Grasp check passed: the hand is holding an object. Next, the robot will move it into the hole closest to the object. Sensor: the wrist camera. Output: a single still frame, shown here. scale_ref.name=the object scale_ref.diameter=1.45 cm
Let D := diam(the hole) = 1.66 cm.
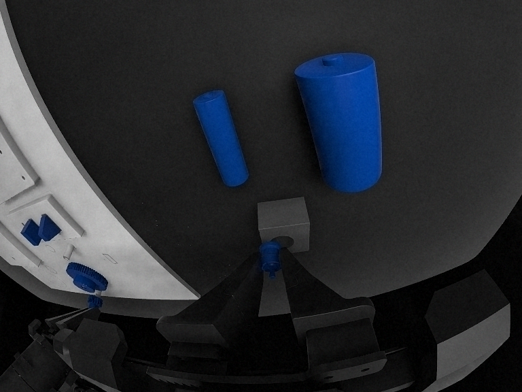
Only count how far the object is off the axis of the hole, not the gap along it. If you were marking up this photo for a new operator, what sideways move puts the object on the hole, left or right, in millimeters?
Right, 7.5 mm
